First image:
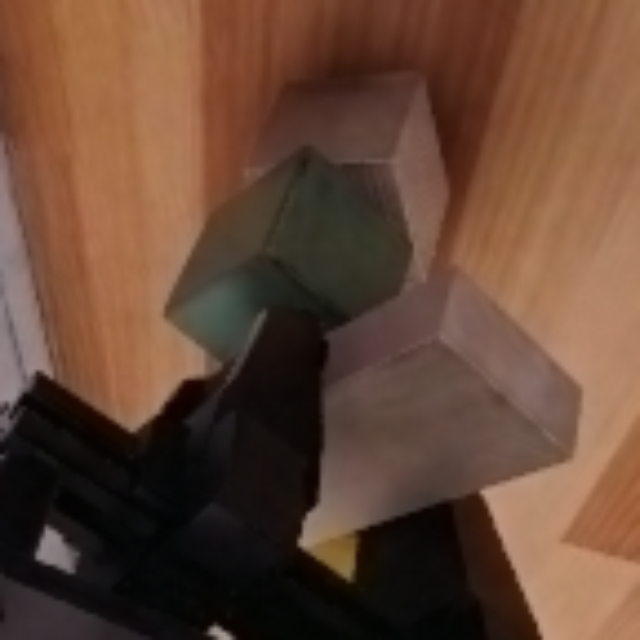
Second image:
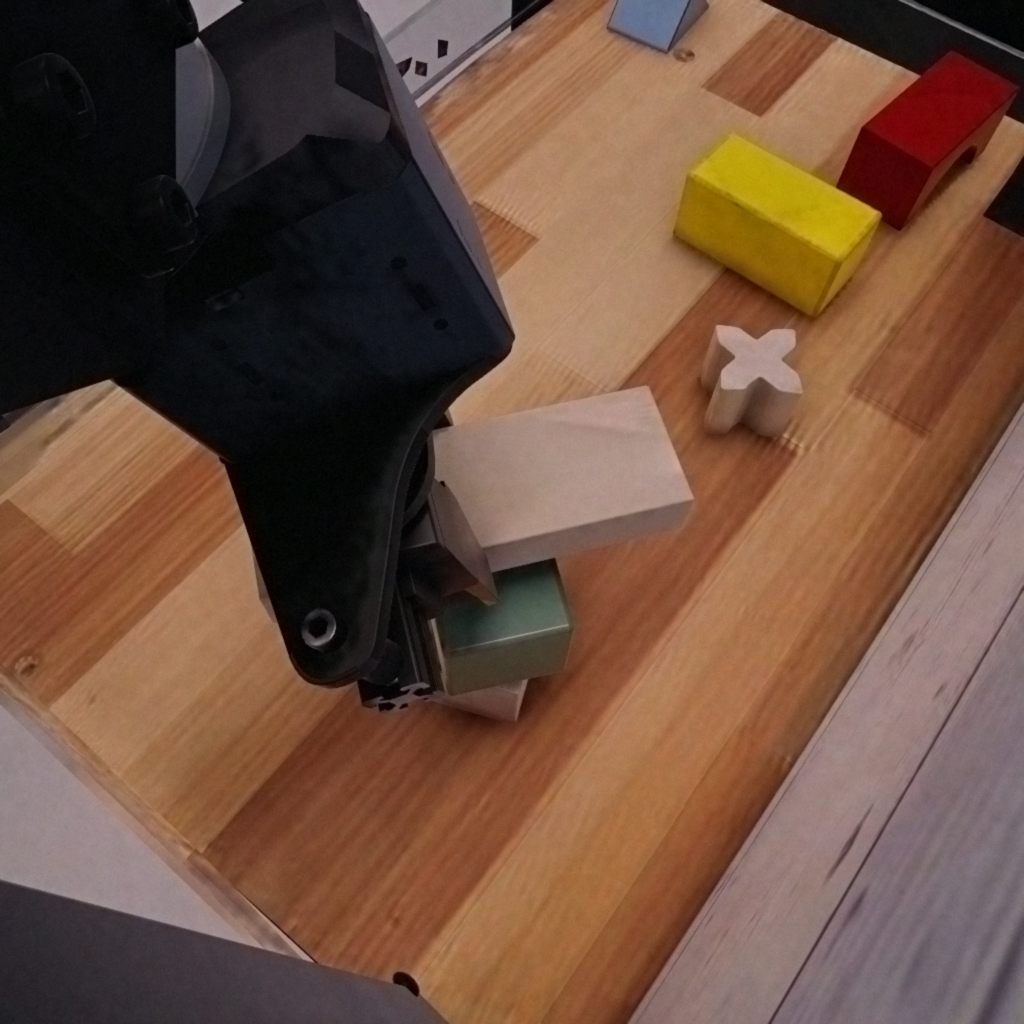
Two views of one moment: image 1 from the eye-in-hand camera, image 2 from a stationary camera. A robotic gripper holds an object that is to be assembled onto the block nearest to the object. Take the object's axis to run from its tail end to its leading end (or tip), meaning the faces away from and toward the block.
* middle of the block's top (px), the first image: [269, 337]
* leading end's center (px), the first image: [318, 420]
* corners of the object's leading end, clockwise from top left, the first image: [114, 446], [458, 261], [585, 387], [229, 523]
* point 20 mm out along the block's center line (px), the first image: [235, 426]
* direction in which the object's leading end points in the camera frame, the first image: [0.22, -0.78, 0.59]
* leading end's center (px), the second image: [467, 514]
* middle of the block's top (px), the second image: [495, 584]
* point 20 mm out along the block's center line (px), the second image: [496, 544]
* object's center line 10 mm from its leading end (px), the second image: [467, 493]
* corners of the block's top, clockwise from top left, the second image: [416, 540], [544, 514], [578, 629], [443, 660]
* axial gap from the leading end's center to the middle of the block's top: 10.9 mm
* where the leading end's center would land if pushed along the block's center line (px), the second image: [468, 537]
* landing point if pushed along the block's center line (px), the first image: [334, 373]

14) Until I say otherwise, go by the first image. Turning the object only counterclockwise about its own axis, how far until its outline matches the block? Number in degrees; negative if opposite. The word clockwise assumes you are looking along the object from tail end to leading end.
-1

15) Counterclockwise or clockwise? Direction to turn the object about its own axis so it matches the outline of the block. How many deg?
clockwise, 1°

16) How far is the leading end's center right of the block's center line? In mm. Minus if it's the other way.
12.8

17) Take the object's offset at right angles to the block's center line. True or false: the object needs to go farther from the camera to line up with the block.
False

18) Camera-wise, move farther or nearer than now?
Nearer

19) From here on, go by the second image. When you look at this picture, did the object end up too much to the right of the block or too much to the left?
left

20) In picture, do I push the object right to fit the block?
Yes
